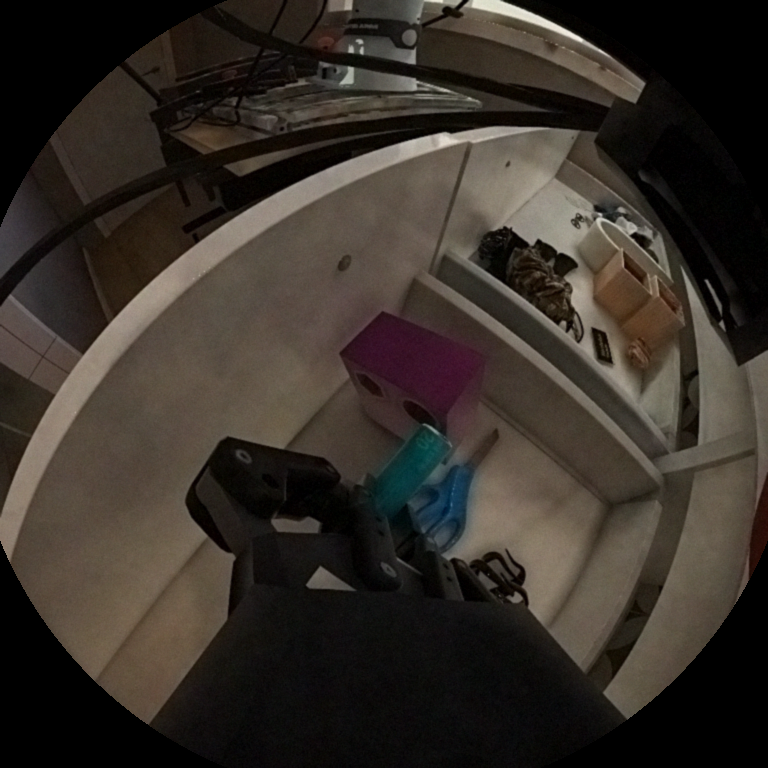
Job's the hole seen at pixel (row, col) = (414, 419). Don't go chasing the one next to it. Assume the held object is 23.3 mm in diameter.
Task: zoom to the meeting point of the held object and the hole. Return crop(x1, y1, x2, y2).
crop(370, 350, 530, 510)
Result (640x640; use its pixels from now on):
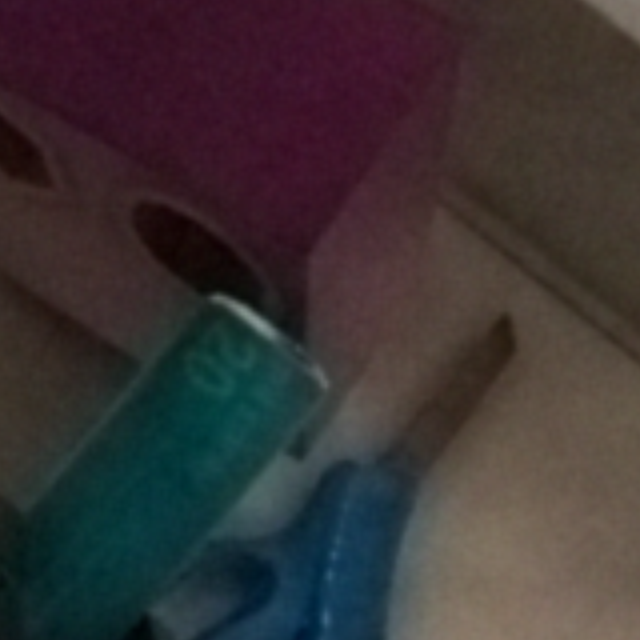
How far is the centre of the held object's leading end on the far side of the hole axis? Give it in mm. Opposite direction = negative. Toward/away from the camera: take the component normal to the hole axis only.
-2.4
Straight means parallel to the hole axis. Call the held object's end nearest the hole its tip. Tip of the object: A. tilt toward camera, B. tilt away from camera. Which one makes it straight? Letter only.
B
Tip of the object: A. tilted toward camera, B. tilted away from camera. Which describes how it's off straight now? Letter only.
A
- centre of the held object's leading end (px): [273, 335]
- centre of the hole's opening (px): [196, 258]
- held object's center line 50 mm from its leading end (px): [55, 595]
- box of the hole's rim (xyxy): [129, 200, 265, 312]
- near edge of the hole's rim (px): [211, 231]
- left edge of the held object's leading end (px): [215, 289]
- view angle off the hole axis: 70 degrees
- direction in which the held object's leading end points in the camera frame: [0.64, -0.76, 0.12]
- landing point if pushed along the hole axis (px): [285, 318]
